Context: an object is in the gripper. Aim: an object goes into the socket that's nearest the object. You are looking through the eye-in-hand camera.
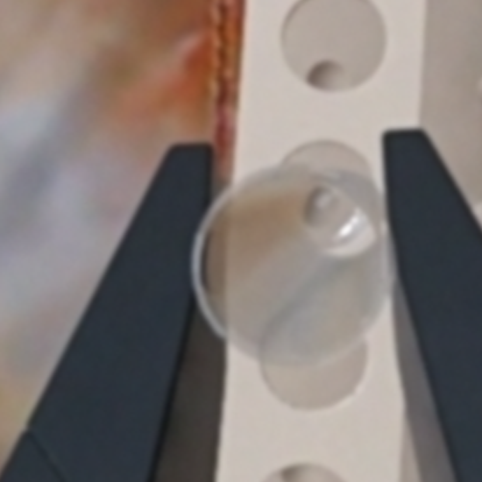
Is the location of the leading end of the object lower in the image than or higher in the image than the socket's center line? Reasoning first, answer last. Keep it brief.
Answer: Leading end at (343, 215), socket at (325, 195)
Gap along the axis ≈ 2.7 mm
Pushed straight in, it lands at (343, 215)
Its miss has a component of 20.4 px down in the image
Scale that way ≈ 5.51 px/mm
Offset = 20.4 / 5.51 = 3.7 mm
Answer: Lower
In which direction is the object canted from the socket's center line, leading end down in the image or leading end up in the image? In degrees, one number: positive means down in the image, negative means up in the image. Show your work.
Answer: Leading end at (343, 215)
50 mm back along its center line: (336, 222)
If it were straight, that would be at (352, 206)
The difference has a component of 15.9 px down in the image
At about 6.62 px/mm, that's 15.9 / 6.62 = 2.4 mm
Its upper end leans asin(2.4 / 50) = 3° that way, so its leading end points up in the image
Answer: -3
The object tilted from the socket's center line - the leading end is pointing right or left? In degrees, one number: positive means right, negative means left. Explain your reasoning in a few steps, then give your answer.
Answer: Leading end at (343, 215)
50 mm back along its center line: (336, 222)
If it were straight, that would be at (352, 206)
The difference has a component of 16.5 px left
At about 6.55 px/mm, that's 16.5 / 6.55 = 2.5 mm
Its upper end leans asin(2.5 / 50) = 3° that way, so its leading end points right
Answer: 3
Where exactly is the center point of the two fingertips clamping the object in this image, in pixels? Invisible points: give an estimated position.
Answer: (286, 170)
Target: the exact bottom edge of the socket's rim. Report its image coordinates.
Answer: (325, 249)
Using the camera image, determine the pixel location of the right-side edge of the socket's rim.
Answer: (379, 195)
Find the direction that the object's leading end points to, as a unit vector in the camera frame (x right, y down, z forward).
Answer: [0.02, 0.12, 0.99]
